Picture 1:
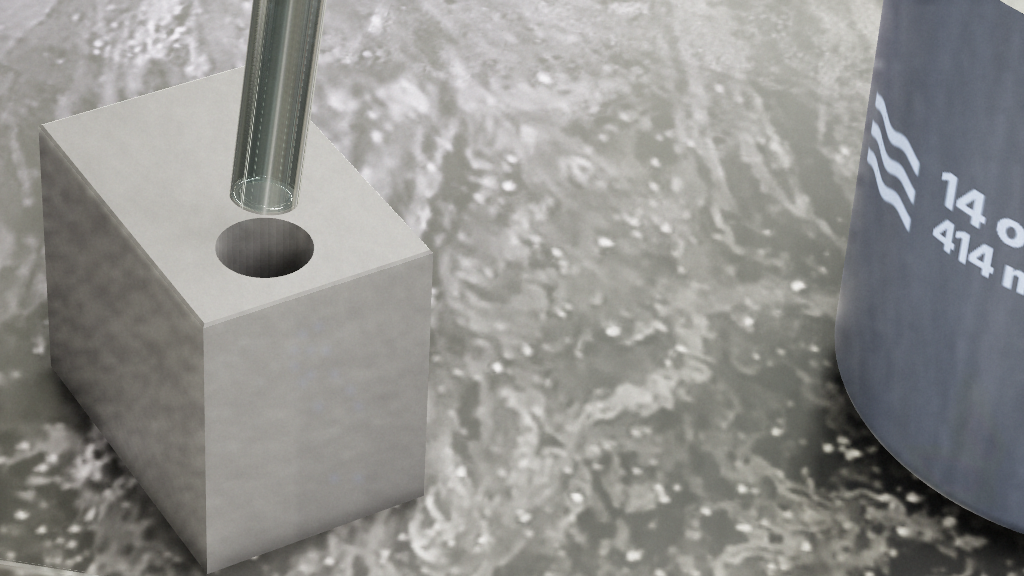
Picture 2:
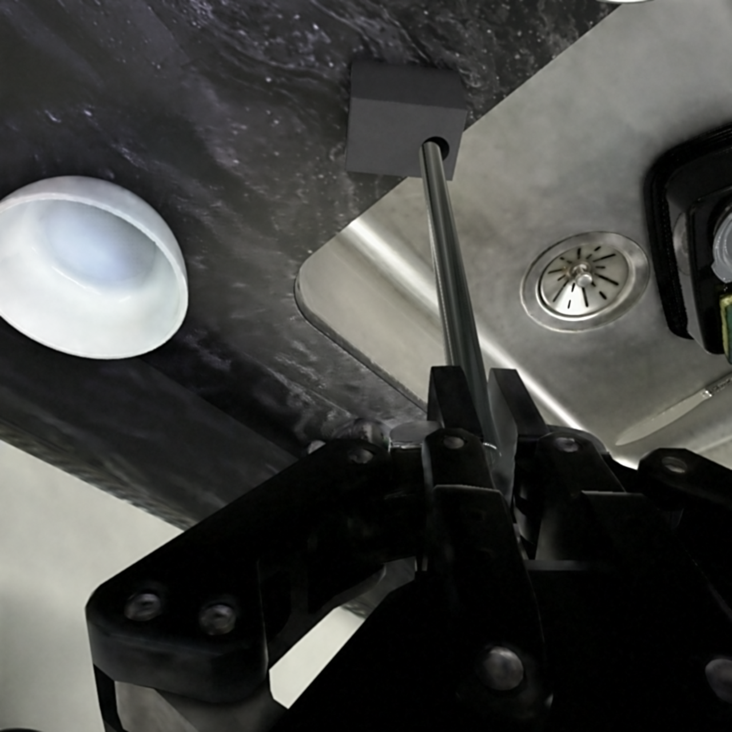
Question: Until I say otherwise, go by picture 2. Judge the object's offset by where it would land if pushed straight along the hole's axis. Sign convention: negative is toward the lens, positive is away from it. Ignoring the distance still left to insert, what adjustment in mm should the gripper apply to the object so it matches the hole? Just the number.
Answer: 2.6
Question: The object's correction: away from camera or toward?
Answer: Away from the camera.
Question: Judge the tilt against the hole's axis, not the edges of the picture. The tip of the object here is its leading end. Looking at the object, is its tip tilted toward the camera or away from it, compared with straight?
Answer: away
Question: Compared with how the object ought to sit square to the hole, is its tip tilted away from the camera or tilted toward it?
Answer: Away from the camera
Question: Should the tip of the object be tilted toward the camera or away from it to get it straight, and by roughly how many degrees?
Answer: Toward the camera, 8°
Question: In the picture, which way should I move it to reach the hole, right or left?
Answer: right
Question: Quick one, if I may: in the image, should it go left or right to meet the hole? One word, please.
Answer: right
